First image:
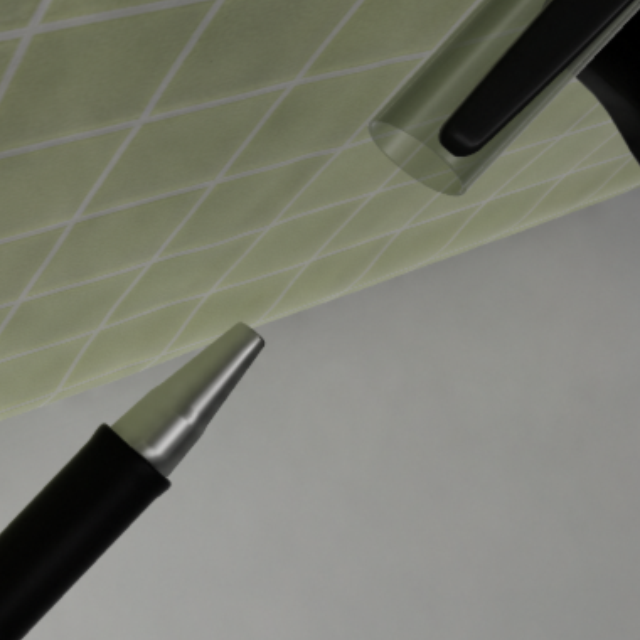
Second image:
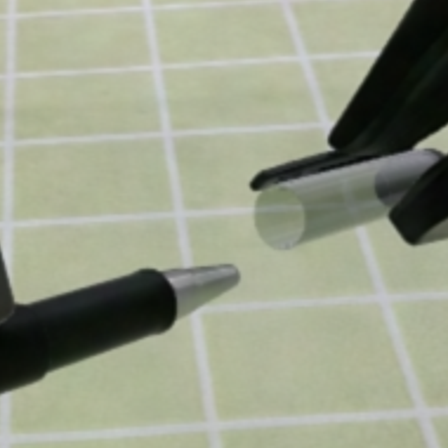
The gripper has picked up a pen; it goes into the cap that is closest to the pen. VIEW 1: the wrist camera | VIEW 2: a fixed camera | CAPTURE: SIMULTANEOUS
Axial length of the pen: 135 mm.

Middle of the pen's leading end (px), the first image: [253, 331]
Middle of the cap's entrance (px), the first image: [414, 158]
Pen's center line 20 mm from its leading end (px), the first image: [104, 488]
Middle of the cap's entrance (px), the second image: [279, 217]
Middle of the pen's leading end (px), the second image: [232, 275]
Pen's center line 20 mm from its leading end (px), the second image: [127, 309]
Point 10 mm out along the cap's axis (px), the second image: [236, 229]
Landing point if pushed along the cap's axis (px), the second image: [314, 248]
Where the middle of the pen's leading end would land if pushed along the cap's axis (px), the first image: [398, 177]
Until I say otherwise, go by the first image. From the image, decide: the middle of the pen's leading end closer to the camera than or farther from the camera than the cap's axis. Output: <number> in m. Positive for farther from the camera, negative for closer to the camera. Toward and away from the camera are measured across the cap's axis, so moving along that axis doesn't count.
+0.0075
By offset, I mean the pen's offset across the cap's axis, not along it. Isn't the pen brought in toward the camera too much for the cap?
No
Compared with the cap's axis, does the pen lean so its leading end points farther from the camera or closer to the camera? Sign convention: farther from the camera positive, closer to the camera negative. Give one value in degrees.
+0.3
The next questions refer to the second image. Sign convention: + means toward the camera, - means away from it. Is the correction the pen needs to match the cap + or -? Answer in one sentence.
The correction is -.
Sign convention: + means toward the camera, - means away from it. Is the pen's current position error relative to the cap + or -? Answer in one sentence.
The error is +.
